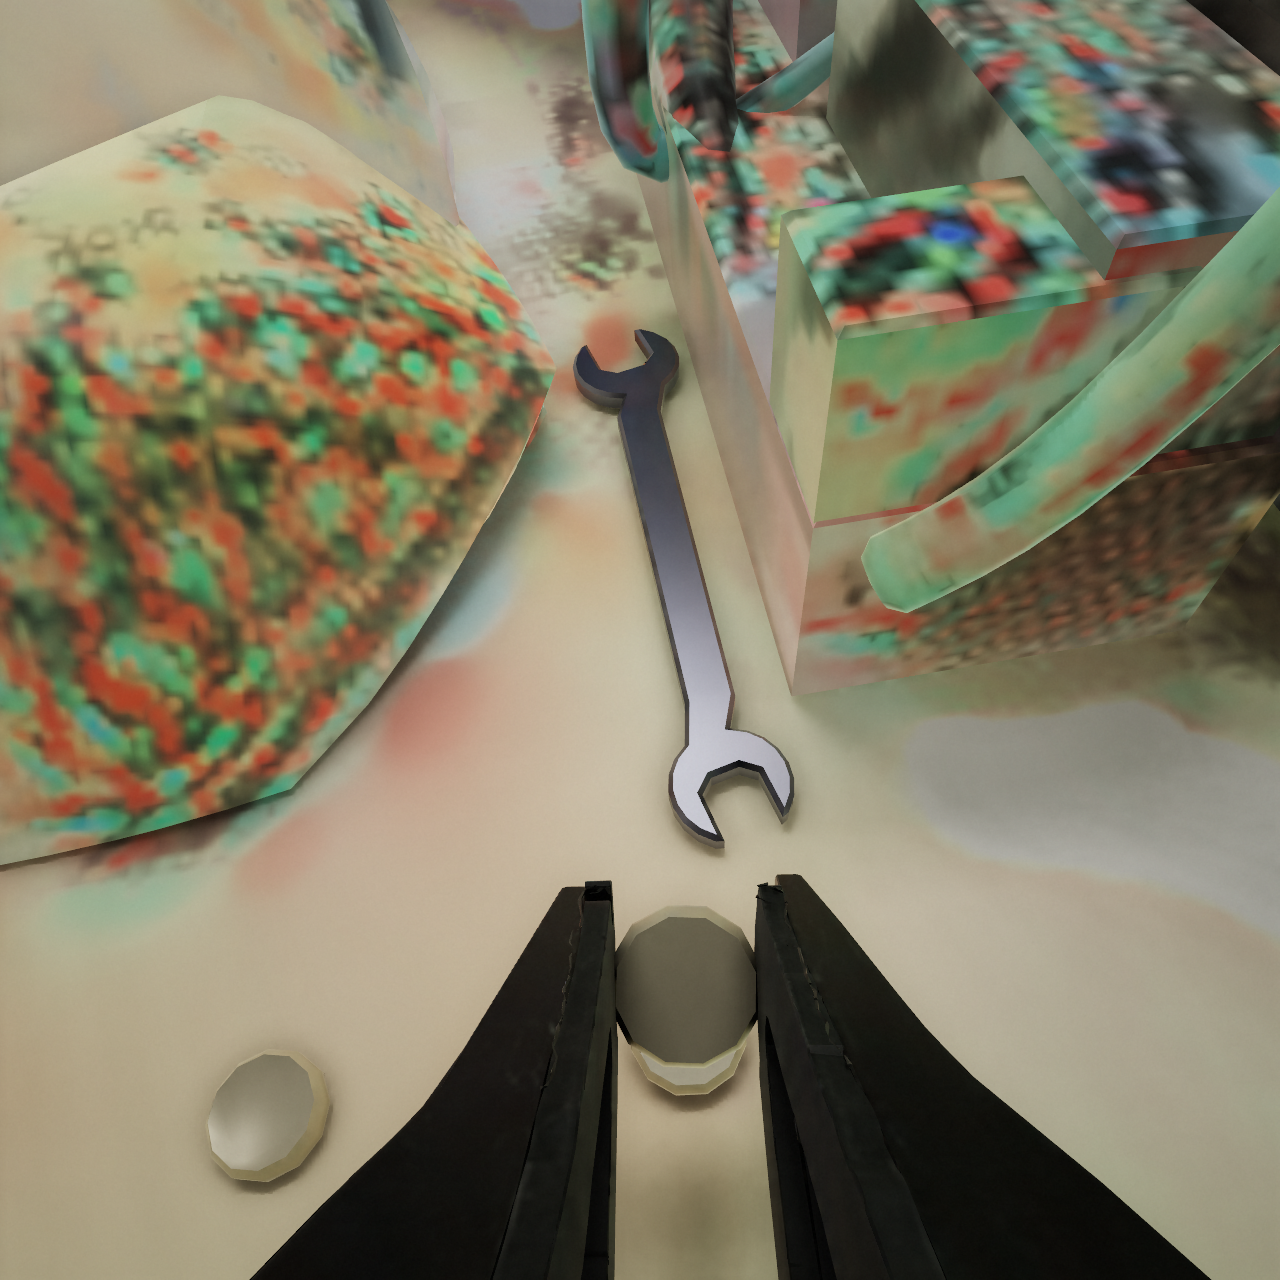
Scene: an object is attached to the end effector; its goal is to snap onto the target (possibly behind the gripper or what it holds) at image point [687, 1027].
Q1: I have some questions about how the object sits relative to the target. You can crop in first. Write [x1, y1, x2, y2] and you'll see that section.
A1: [550, 820, 900, 1170]
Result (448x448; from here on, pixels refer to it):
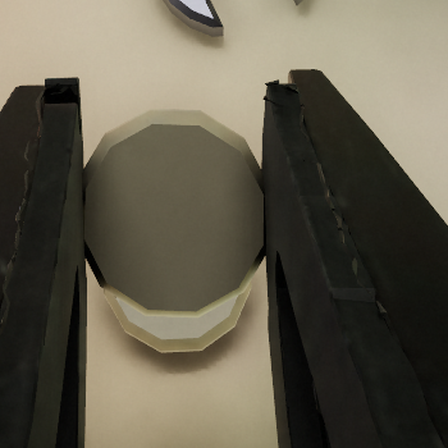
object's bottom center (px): [172, 203]
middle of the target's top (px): [176, 265]
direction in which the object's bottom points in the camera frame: [0.02, 0.13, 0.99]
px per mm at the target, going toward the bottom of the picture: 9.9
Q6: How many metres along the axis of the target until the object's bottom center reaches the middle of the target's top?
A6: Can't tell exactly when looking along the axis: about 0.0200 to 0.0350 m. A side view would help.
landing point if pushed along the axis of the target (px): [180, 285]
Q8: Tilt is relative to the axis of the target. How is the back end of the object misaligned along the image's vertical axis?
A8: Tilted down
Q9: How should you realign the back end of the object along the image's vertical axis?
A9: Tilt it up
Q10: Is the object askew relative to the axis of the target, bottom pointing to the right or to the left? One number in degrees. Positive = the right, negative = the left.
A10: -2
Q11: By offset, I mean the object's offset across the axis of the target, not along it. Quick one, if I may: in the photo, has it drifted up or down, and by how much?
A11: Down, 2.0 mm
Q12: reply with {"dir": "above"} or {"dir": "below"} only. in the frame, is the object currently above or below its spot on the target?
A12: {"dir": "below"}
